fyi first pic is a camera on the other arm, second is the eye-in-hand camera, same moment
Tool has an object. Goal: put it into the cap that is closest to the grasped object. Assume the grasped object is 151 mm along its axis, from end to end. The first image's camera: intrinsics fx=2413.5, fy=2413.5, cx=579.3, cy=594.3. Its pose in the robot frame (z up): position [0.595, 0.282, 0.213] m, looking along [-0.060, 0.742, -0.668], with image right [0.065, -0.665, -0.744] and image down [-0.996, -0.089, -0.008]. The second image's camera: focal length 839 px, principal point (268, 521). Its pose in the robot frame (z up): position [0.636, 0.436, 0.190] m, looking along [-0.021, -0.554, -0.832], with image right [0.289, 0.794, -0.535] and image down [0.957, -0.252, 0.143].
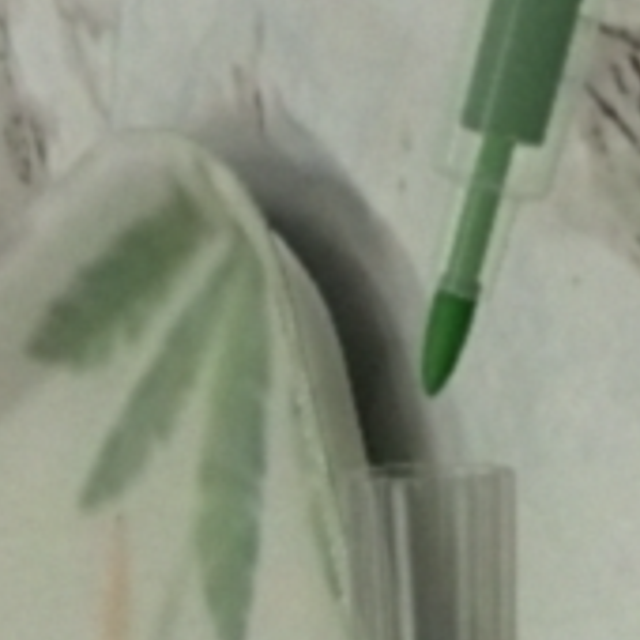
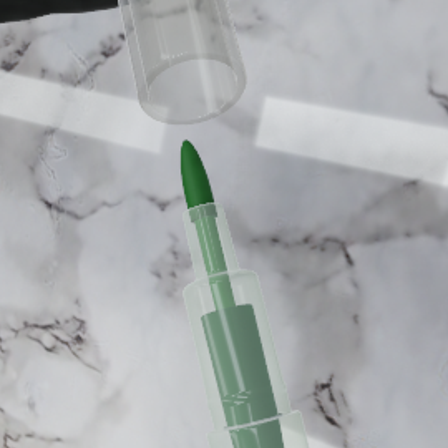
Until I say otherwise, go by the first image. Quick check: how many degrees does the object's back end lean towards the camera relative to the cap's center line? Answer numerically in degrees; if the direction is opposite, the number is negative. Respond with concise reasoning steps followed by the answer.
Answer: If it were straight, the object would be seen about 87° from end-on
It's seen about 89° from end-on
Its back end leans 89 - 87 = 2° farther from the camera, so its leading end points closer to the camera
Answer: -2

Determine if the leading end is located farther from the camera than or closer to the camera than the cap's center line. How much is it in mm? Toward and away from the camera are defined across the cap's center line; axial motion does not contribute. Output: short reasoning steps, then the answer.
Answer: The first image: leading end at (429, 397), cap at (429, 471)
The second image: leading end at (185, 139), cap at (193, 91)
Let g be the gap along the axis, d the offset away from the first image's camera, and s the offset to the right in the first image
s ≈ 0.1 mm
In the first image it looks 4.4 mm out along the axis: 1.0 g + 0.08 d = 4.4
In the second image it looks -1.8 mm across the axis (right is positive): 0.99 d - 0.1 s = -1.8
Solving: g = 4.5 mm, d = -1.8 mm
Answer: Closer, 1.8 mm

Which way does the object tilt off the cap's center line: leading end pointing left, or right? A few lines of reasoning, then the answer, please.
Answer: Leading end at (429, 397)
10 mm back along its center line: (473, 234)
If it were straight, that would be at (424, 227)
The difference has a component of 48.9 px right
At about 16.96 px/mm, that's 48.9 / 16.96 = 2.9 mm
Its back end leans asin(2.9 / 10) = 17° that way, so its leading end points left
Answer: Left
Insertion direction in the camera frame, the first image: [0.02, 0.99, 0.14]
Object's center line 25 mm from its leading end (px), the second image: (248, 402)
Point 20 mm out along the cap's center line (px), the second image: (240, 289)
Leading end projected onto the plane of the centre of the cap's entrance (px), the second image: (174, 95)
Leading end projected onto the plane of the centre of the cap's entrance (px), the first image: (431, 473)
